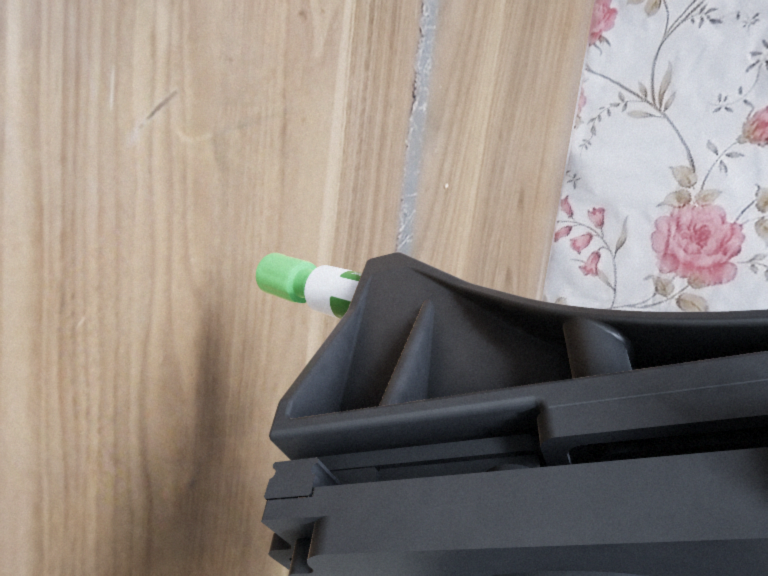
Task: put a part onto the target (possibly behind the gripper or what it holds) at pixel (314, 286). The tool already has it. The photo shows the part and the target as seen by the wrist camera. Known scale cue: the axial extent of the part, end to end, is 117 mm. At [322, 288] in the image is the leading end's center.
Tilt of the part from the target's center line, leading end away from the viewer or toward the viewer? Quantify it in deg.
0°

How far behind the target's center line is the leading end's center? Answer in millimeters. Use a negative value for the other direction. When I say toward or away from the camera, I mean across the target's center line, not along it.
-3.2

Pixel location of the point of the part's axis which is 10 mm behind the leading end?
[340, 293]

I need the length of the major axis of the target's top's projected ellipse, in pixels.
28 px

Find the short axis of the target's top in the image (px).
21 px

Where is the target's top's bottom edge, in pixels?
[310, 299]

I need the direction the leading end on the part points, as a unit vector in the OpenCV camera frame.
[-0.73, -0.17, 0.66]

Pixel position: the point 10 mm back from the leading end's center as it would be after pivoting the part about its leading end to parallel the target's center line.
[340, 293]

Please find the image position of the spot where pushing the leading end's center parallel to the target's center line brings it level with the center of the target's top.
[308, 284]

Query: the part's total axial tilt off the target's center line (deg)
1°

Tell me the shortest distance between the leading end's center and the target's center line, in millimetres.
3.2 mm
